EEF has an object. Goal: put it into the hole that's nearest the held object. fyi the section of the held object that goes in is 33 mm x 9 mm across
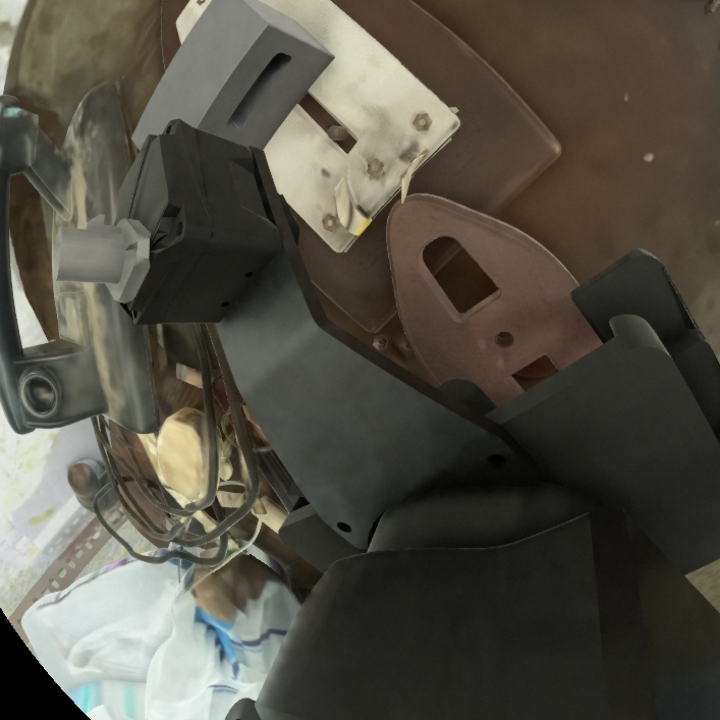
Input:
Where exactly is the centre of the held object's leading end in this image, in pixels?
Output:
(399, 200)

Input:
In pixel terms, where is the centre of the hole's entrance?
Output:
(257, 91)

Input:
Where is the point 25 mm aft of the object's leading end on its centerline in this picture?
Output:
(438, 251)

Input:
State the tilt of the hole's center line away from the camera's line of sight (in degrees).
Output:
57

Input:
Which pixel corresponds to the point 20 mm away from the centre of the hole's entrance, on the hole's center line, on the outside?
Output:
(287, 124)

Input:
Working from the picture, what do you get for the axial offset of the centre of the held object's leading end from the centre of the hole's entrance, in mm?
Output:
67

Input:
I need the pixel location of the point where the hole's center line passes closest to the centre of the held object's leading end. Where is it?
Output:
(375, 213)

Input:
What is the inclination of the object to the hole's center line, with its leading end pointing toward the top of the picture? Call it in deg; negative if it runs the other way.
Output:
7

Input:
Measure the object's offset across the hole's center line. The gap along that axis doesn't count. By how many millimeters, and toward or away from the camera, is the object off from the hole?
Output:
19 mm away from the camera.

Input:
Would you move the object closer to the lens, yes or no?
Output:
Yes

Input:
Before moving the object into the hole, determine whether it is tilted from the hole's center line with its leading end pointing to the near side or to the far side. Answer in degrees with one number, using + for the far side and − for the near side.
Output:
-4

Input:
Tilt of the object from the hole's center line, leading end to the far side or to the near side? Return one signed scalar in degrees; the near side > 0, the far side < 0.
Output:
4
